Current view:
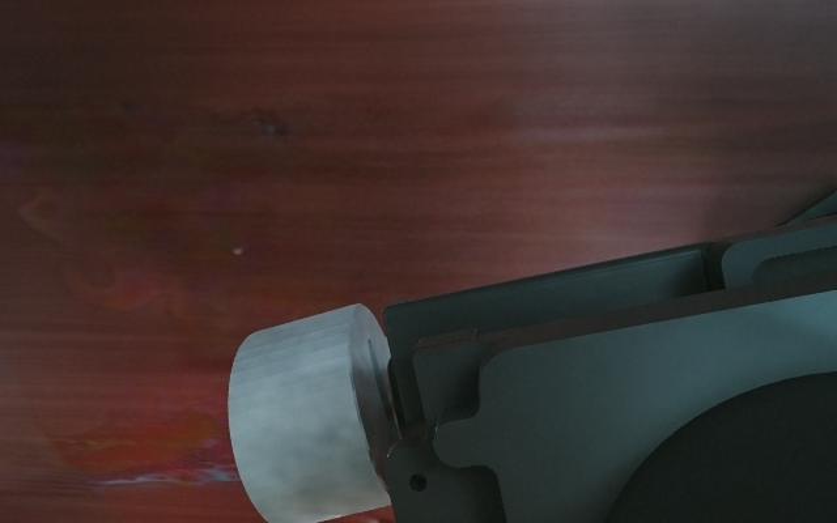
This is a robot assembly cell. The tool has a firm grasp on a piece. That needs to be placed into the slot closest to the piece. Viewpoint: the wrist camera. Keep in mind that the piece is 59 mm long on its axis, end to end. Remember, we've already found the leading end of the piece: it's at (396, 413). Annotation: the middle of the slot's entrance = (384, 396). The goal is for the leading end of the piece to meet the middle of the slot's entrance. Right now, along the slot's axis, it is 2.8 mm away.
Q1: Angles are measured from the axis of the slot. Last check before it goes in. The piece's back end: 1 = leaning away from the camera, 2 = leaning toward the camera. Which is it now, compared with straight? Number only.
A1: 1
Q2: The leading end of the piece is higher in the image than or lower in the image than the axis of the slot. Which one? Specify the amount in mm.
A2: 6.0 mm lower
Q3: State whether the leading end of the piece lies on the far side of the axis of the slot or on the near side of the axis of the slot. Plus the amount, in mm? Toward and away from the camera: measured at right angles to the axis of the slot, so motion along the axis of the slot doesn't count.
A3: 0.7 mm to the near side
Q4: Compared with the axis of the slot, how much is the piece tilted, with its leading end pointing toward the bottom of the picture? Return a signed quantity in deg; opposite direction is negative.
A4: -1
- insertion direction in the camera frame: [-0.96, 0.27, 0.10]
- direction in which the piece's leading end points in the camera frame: [-0.98, 0.22, -0.04]
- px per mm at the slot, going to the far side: 0.7
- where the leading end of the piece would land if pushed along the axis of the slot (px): (387, 415)
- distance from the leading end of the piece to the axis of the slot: 6.0 mm
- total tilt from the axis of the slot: 9°
